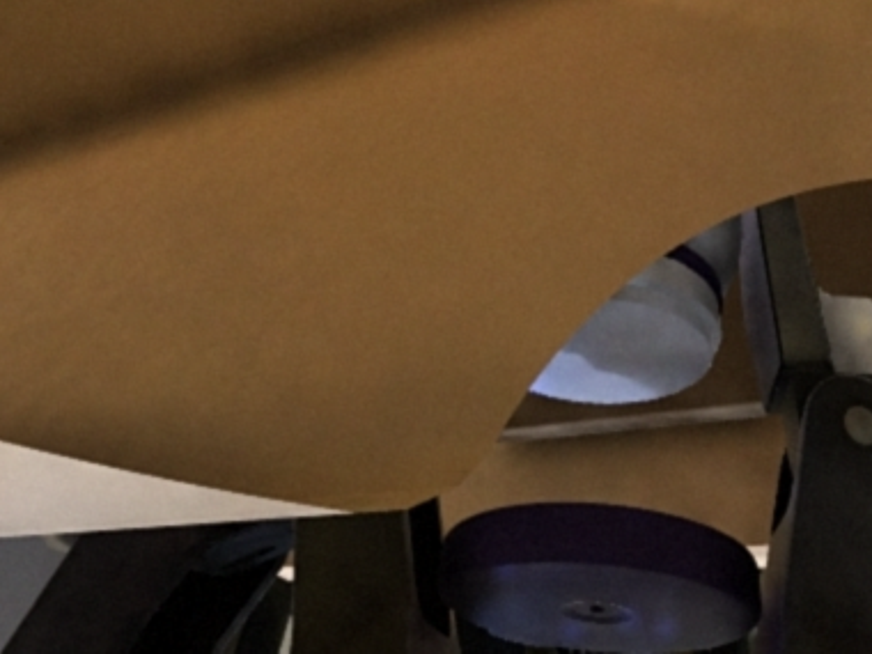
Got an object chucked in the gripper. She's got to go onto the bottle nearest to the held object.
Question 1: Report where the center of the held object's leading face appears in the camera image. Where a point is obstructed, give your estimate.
(595,560)
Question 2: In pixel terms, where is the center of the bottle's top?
(596,357)
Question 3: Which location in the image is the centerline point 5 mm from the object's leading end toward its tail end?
(593,615)
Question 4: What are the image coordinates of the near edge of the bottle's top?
(597,297)
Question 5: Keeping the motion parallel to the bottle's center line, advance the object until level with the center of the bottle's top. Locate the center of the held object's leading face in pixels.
(601,366)
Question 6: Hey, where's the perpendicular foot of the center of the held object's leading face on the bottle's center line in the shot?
(589,553)
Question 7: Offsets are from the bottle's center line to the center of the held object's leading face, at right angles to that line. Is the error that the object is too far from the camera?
Yes
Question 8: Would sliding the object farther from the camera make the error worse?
Yes
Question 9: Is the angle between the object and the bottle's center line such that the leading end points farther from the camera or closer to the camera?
Farther
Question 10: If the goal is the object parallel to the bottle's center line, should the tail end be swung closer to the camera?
No
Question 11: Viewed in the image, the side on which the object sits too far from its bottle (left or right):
Right
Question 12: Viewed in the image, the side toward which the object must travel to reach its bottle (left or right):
Left
